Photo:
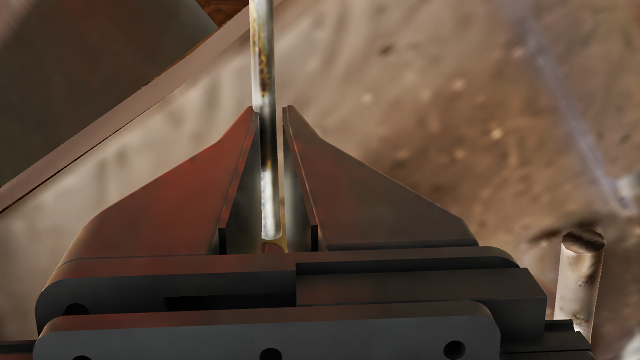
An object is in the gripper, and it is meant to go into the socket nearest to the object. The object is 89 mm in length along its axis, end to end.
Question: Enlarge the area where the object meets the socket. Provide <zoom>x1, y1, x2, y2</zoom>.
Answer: <zoom>180, 110, 330, 260</zoom>
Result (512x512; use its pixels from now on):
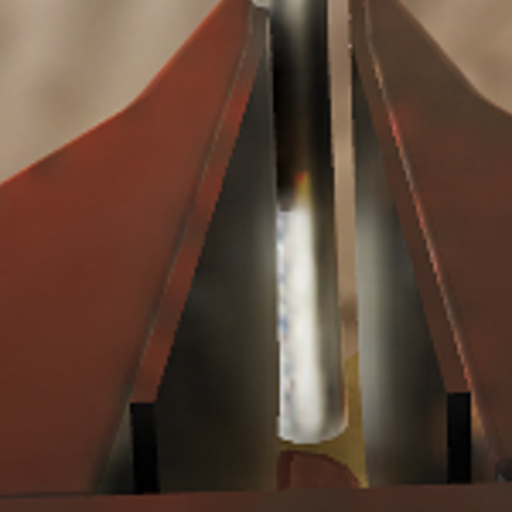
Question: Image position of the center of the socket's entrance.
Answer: [305, 481]
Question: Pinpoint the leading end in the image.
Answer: [308, 422]
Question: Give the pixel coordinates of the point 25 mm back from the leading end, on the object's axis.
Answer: [295, 108]
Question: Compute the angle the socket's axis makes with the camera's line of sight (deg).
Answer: 53°
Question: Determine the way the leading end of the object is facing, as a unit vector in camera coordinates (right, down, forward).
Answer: [0.00, 0.87, 0.49]
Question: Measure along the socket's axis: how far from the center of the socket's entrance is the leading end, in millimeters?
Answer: 1 mm
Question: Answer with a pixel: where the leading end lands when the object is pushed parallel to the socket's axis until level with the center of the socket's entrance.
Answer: [305, 438]
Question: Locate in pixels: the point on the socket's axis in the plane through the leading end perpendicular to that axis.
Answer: [308, 465]
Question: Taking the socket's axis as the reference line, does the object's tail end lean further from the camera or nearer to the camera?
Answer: Further
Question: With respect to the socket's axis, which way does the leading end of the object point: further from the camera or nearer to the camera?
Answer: Nearer
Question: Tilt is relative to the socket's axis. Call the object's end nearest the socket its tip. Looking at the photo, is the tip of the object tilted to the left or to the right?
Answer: To the right.
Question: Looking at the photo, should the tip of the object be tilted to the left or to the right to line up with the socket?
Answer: To the left.
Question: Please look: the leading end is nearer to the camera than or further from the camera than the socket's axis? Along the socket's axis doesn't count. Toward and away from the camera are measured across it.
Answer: Further
